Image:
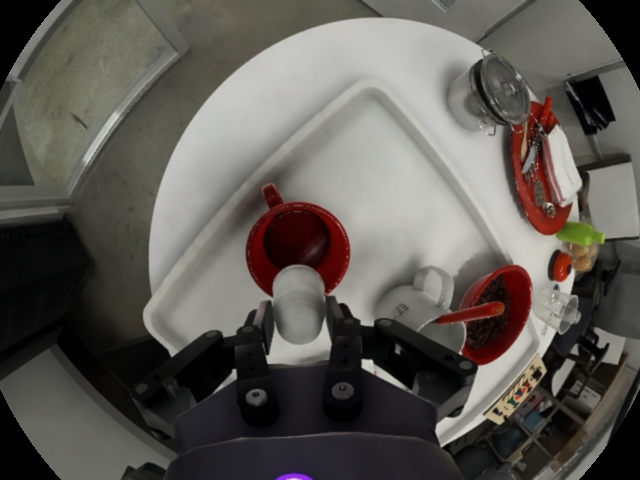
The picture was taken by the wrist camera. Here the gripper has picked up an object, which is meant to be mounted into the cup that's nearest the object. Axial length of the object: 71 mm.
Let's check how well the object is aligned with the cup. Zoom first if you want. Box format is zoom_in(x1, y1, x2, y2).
zoom_in(190, 110, 480, 400)
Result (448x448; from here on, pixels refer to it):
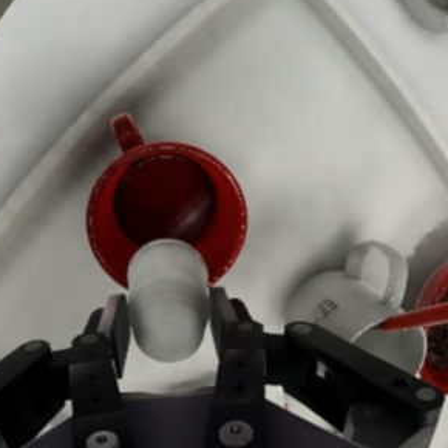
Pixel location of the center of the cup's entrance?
[167, 225]
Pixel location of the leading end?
[167, 276]
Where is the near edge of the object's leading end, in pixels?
[165, 238]
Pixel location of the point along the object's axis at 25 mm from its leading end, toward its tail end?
[167, 293]
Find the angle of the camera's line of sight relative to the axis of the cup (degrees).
12.1
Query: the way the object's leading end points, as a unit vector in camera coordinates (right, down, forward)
[-0.09, -0.15, 0.98]
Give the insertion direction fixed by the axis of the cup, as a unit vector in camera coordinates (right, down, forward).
[-0.10, -0.15, 0.98]
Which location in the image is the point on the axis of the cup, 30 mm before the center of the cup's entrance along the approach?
[168, 238]
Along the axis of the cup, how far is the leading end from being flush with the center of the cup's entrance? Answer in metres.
Hard to tell when looking along the axis: roughly 0.0000 to 0.0200 m. A side view would settle it.
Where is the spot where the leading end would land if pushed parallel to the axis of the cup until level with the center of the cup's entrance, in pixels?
[167, 275]
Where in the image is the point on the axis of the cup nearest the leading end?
[167, 226]
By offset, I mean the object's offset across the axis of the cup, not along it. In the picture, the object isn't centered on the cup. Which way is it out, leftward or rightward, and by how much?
Leftward, 1.3 mm
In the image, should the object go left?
No
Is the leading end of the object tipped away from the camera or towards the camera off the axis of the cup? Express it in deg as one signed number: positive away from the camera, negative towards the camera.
-0.3
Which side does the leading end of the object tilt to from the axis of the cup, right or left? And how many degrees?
0.4° right
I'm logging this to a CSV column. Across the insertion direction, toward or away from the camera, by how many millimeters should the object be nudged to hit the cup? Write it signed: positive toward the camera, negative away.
29.5
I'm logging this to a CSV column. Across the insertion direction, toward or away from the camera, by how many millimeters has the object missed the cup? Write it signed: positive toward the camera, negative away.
-29.5
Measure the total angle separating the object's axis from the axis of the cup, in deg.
0.5
